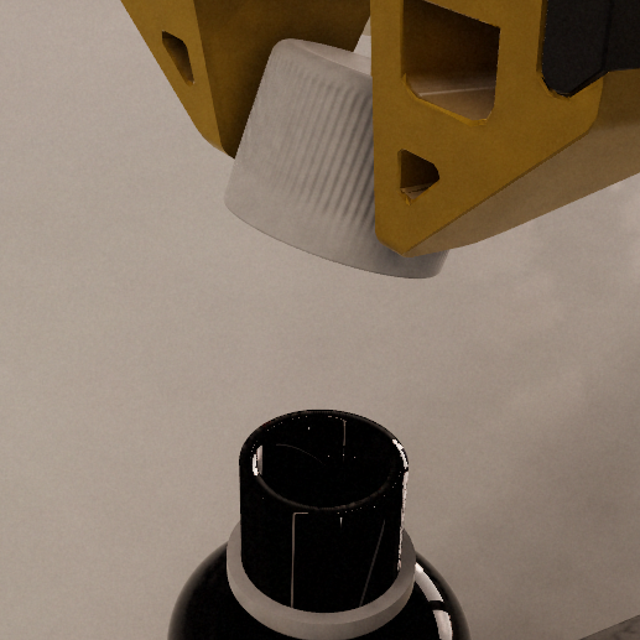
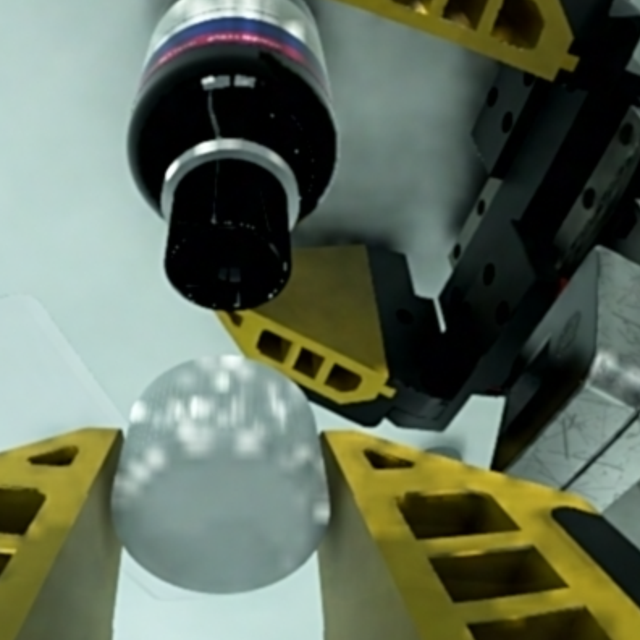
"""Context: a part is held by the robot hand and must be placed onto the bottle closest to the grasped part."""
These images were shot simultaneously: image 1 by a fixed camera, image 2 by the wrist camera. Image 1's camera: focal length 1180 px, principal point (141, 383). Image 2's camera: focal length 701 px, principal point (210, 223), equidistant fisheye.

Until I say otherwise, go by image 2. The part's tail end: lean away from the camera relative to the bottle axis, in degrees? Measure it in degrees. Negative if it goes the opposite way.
-24
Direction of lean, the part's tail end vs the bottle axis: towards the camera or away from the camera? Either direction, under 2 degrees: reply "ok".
towards
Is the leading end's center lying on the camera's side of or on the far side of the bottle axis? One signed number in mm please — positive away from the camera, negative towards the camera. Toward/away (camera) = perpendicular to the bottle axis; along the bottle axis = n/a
0.1
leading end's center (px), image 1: (331, 232)
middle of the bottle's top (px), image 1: (323, 460)
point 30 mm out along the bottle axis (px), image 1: (328, 275)
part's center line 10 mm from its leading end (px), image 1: (360, 152)
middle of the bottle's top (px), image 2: (227, 267)
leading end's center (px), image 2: (222, 438)
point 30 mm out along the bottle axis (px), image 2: (221, 403)
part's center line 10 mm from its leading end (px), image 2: (221, 478)
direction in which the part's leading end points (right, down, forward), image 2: [0.04, -0.26, 0.96]
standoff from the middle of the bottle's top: 36.3 mm
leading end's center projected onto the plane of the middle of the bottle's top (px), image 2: (229, 268)
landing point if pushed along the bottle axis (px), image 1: (324, 462)
